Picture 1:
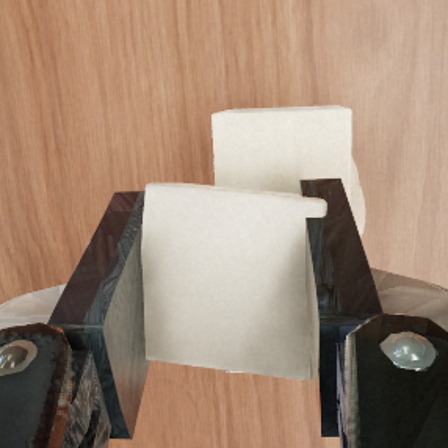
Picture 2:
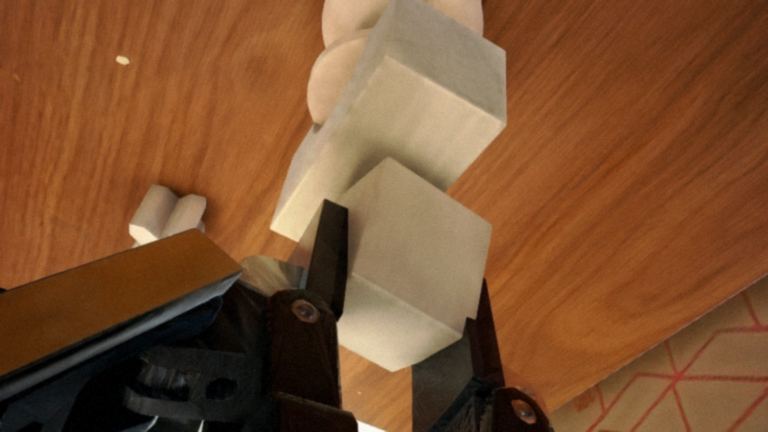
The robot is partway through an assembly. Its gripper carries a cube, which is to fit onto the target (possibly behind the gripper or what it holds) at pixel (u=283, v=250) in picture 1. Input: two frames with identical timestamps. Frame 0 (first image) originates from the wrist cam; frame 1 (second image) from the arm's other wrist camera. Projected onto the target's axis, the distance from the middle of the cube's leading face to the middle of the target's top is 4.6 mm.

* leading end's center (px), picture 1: x=240, y=254
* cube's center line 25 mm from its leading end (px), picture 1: x=231, y=274
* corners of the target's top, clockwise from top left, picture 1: x=210, y=113, x=353, y=107, x=350, y=378, x=222, y=373
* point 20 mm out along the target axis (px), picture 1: x=283, y=283
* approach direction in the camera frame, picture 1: [0.14, -0.20, 0.97]
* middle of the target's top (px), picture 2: x=375, y=183
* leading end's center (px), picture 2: x=405, y=215
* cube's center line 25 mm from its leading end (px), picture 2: x=377, y=309
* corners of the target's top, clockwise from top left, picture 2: x=383, y=54, x=508, y=125, x=368, y=277, x=267, y=229
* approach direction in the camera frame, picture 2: [0.14, -0.70, 0.70]
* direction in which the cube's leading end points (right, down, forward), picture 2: [0.25, -0.78, 0.58]
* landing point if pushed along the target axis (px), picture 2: x=407, y=201
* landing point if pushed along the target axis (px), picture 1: x=242, y=248

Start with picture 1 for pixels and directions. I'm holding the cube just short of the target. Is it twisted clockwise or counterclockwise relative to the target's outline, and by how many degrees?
Clockwise, 7 degrees.

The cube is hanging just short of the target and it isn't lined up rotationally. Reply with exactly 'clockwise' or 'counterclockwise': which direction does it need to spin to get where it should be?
counterclockwise

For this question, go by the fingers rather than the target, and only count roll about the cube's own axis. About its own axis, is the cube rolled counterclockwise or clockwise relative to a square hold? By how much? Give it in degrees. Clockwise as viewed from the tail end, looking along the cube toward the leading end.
clockwise, 8°

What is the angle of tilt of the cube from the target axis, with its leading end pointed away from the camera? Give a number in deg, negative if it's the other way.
+10

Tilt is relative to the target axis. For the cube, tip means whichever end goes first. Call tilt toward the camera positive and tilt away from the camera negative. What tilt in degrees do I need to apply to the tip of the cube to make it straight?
+10°

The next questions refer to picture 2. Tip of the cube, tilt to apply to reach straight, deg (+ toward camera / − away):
-9°

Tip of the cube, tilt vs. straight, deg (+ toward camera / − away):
9°
